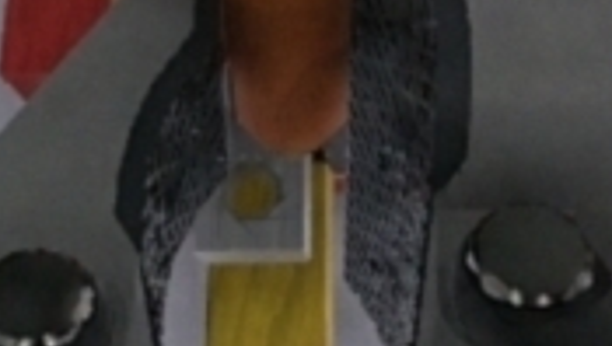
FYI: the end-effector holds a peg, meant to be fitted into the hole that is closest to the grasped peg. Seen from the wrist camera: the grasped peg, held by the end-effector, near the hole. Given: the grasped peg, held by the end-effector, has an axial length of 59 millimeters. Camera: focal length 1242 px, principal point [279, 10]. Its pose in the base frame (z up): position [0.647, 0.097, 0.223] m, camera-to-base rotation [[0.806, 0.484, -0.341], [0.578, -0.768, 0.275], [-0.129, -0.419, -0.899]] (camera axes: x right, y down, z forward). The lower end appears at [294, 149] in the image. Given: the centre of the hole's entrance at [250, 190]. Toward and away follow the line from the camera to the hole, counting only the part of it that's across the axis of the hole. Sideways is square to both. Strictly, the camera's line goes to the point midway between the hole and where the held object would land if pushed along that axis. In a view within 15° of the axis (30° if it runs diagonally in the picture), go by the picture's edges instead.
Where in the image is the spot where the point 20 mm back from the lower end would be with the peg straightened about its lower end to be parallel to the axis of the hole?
[273, 94]
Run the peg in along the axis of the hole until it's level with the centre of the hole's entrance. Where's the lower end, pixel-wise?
[307, 185]
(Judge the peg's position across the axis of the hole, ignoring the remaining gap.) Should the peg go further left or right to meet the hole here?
left
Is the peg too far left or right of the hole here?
right
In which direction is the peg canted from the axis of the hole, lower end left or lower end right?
left
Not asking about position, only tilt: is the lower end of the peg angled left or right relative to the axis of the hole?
left
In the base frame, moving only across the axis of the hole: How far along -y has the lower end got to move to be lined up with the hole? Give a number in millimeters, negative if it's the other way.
5.1
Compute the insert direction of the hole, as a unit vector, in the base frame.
[0.00, 0.00, -1.00]
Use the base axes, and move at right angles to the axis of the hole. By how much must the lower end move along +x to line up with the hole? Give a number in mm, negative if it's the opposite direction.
-6.6
